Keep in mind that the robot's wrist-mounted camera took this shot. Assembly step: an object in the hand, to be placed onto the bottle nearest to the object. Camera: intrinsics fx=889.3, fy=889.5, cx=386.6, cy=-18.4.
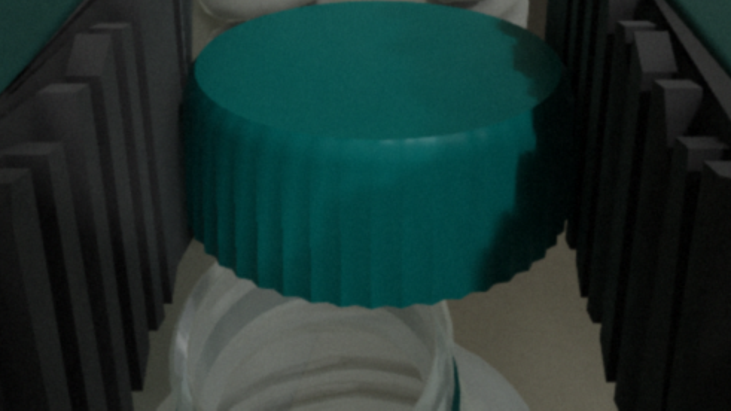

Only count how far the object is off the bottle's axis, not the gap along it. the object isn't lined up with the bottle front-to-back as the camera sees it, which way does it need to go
forward, toward the camera

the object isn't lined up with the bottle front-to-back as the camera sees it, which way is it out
back, away from the camera

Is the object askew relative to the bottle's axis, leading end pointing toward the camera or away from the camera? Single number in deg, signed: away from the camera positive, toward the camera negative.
-22

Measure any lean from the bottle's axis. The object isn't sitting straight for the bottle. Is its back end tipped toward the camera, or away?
Away
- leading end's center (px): [377, 188]
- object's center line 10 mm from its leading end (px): [378, 79]
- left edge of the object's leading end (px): [186, 196]
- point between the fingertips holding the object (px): [375, 28]
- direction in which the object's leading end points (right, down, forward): [-0.01, 0.96, 0.29]
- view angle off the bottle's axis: 29 degrees
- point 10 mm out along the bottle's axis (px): [304, 276]
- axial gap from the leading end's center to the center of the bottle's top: 20.4 mm
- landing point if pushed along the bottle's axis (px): [382, 316]
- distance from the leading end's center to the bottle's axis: 7.1 mm
